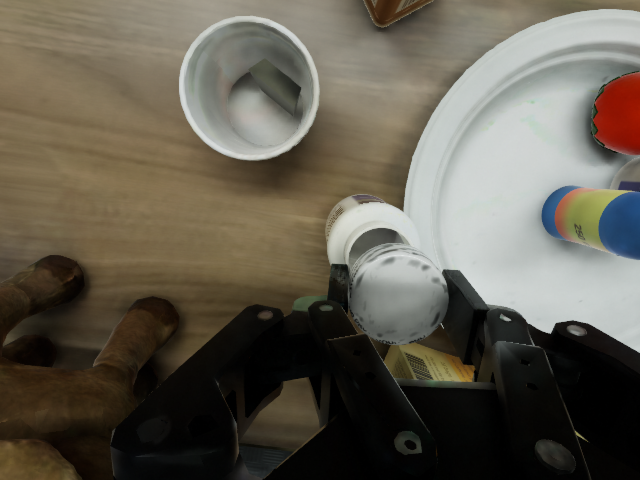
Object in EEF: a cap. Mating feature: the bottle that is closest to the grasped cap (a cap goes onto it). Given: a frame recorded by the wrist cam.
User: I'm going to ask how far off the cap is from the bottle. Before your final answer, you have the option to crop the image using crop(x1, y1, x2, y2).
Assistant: crop(310, 190, 490, 370)
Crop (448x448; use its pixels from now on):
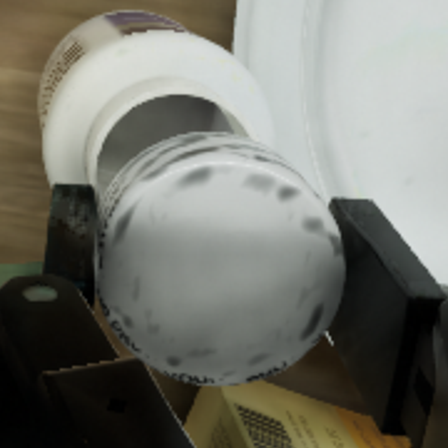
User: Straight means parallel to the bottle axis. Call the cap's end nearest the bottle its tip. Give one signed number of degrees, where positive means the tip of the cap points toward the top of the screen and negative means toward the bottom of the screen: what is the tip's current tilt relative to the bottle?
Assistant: 2
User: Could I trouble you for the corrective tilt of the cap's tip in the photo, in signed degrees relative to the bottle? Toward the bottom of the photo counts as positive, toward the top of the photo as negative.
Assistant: +2°
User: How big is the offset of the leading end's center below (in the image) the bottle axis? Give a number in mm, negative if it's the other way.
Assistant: 10.0
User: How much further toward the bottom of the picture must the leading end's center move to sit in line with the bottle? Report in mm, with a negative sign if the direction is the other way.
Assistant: -10.0
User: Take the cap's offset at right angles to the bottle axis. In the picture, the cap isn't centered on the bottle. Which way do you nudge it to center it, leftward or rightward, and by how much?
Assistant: Leftward, 4.5 mm
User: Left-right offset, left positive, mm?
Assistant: -4.5 mm
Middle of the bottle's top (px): [176, 174]
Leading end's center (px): [205, 237]
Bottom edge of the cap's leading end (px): [201, 340]
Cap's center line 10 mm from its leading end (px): [214, 258]
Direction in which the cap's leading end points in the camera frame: [0.05, -0.23, 0.97]
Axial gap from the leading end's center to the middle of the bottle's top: 5.4 mm
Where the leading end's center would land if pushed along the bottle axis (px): [200, 228]
